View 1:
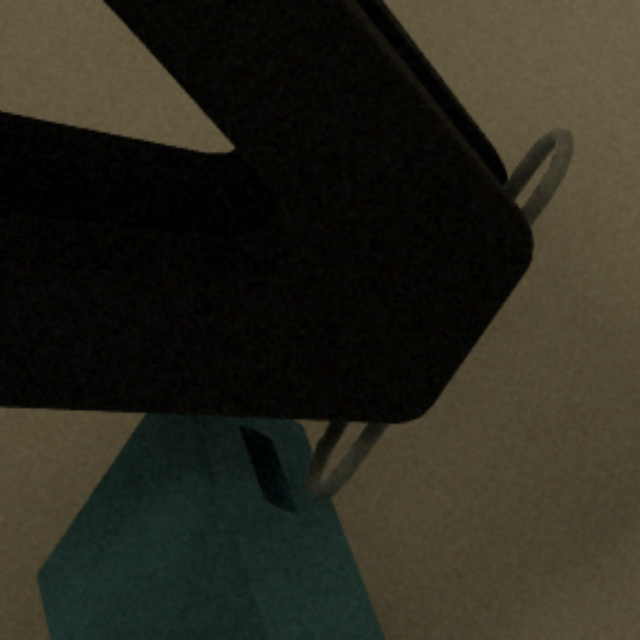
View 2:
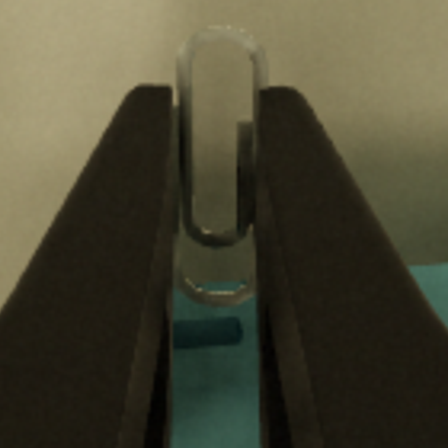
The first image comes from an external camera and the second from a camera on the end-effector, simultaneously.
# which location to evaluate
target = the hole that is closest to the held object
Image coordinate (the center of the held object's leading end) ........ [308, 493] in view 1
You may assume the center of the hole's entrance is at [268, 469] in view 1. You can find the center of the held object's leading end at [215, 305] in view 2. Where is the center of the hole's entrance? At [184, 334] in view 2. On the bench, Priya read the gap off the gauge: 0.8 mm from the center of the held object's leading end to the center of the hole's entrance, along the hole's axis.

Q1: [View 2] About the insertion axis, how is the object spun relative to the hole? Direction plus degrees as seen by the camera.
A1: CW 11.2°
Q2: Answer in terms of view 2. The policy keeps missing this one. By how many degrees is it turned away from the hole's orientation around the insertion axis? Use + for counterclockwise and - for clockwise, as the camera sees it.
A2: -11.2°
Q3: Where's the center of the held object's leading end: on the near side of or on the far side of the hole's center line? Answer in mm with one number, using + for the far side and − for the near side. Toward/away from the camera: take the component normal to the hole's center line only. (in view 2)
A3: 2.2
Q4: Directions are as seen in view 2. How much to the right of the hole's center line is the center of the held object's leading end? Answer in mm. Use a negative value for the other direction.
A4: 2.6
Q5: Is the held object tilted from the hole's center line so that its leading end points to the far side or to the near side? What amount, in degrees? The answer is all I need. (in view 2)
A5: 0.6° to the near side
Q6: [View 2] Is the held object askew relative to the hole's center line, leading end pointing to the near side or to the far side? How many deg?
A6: 0.6° to the near side
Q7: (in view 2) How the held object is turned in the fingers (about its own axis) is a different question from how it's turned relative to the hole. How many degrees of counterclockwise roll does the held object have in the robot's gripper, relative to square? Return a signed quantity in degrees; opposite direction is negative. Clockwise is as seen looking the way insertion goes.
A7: -5.0
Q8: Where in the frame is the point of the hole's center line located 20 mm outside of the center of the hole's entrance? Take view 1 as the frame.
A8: [439, 222]
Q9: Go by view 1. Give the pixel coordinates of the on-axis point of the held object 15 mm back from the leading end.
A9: [439, 309]
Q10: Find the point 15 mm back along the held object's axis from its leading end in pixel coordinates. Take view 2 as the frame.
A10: [215, 170]
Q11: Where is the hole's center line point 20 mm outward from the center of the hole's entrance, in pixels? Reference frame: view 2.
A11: [181, 153]
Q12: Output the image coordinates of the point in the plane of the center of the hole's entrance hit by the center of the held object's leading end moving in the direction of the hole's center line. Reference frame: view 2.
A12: [215, 312]
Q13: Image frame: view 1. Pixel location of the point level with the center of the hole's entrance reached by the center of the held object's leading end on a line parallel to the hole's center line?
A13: [301, 503]
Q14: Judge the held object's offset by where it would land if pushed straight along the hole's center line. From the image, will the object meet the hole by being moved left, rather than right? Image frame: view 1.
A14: Yes
